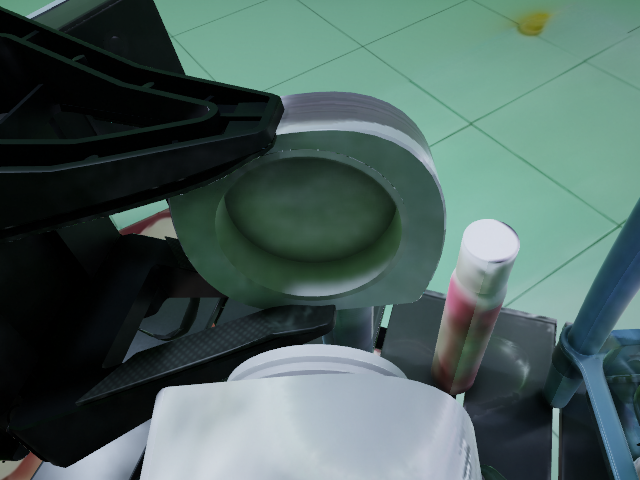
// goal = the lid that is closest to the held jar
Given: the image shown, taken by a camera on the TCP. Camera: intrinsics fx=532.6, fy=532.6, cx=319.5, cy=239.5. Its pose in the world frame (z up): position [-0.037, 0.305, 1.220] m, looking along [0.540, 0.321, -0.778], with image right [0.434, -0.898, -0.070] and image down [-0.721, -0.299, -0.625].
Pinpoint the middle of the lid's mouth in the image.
(308, 235)
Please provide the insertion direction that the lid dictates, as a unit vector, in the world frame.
[0.90, 0.41, -0.15]
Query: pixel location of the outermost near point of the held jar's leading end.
(322, 344)
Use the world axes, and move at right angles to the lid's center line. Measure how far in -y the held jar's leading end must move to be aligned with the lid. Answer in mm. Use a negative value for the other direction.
-2.6
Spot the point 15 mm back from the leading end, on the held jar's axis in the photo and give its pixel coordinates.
(317, 474)
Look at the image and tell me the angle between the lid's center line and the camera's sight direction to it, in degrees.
42°
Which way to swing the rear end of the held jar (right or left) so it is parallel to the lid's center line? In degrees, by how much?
Left, 1°
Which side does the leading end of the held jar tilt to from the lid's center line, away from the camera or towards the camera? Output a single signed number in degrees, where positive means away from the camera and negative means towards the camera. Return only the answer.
-3
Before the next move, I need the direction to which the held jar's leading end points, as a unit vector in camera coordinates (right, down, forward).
[0.01, -0.72, 0.70]
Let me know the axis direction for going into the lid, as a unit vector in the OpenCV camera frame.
[0.03, -0.68, 0.73]
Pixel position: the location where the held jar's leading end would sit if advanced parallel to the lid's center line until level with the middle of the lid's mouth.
(321, 297)
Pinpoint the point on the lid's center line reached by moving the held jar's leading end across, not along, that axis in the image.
(301, 334)
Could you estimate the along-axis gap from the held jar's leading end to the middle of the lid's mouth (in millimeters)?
25.0 mm
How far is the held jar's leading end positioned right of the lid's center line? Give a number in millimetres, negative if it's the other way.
3.6
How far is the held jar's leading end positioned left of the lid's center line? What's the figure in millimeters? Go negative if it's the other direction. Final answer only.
-3.6
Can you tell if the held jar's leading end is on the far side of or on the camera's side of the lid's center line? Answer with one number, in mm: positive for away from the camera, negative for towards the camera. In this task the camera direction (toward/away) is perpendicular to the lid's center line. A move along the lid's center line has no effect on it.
18.9
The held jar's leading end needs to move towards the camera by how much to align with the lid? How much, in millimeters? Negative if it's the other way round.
18.9
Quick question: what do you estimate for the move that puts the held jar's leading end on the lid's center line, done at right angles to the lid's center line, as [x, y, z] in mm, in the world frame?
[2.0, 2.6, 19.0]
